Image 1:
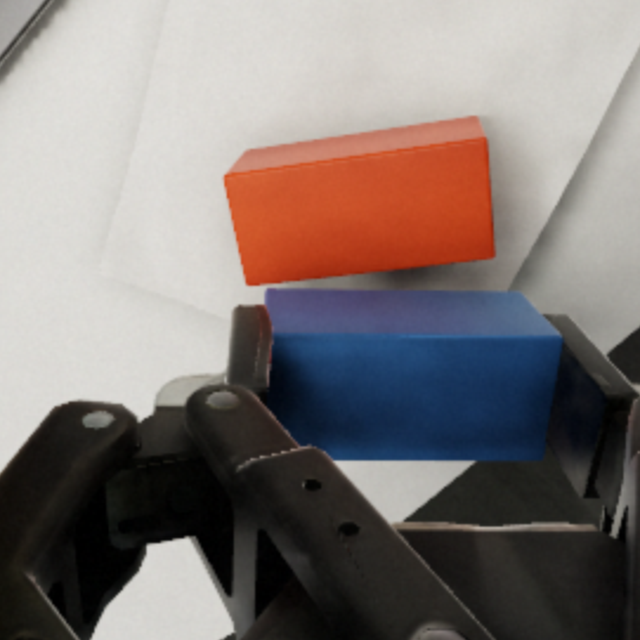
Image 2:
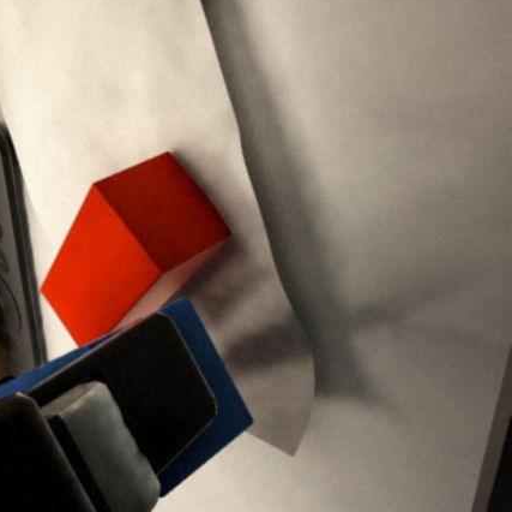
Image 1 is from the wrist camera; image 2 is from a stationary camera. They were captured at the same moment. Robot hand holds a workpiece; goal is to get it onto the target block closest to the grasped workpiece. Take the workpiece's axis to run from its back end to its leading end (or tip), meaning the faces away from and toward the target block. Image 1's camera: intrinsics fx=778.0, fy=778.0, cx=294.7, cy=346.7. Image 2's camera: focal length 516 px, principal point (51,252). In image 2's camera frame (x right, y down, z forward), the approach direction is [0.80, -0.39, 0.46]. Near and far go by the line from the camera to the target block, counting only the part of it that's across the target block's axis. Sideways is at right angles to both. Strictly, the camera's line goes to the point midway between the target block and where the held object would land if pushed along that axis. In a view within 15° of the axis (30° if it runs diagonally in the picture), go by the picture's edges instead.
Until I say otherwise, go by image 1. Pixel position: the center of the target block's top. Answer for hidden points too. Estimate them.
(358,218)
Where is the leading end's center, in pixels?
(389,346)
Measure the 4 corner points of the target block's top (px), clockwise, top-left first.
(219,174), (489,136), (497,260), (244,289)
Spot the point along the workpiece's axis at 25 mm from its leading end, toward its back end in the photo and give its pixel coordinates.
(406,393)
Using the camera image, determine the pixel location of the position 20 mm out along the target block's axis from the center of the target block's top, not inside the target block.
(352,247)
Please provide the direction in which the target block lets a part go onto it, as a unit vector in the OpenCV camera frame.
[0.13, -0.45, 0.88]
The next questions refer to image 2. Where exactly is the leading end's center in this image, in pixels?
(136,383)
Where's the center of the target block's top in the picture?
(87,283)
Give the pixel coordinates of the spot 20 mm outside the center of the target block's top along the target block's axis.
(29,315)
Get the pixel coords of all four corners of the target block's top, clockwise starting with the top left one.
(91,180), (163,274), (85,360), (37,289)
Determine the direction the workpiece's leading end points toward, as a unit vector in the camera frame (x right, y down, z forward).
[0.77, -0.26, 0.58]
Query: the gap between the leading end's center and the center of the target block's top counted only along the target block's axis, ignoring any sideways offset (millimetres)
8 mm
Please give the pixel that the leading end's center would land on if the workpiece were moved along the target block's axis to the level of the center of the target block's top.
(158,368)
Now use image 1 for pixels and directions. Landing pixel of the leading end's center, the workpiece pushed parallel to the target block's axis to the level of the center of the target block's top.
(390,332)
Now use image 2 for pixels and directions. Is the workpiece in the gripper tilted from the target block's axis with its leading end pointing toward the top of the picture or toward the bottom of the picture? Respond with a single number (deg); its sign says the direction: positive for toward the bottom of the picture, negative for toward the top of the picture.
4
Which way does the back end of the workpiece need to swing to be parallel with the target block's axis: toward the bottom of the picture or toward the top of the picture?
down
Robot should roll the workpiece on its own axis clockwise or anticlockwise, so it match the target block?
anticlockwise
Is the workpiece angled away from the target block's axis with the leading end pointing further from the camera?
yes
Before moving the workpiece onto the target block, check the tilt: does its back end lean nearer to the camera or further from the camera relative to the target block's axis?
nearer
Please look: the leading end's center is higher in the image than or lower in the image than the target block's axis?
lower
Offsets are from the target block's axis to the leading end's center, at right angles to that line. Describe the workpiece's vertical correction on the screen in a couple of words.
Move it up
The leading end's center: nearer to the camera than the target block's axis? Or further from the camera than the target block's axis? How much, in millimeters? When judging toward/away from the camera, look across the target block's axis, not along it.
nearer, 8 mm
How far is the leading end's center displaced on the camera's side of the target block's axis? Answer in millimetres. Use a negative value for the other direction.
8
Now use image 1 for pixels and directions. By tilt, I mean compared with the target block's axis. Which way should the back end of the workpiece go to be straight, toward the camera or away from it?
Away from the camera, by 5°.
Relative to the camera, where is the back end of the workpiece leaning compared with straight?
Toward the camera
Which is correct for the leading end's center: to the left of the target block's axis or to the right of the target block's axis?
right
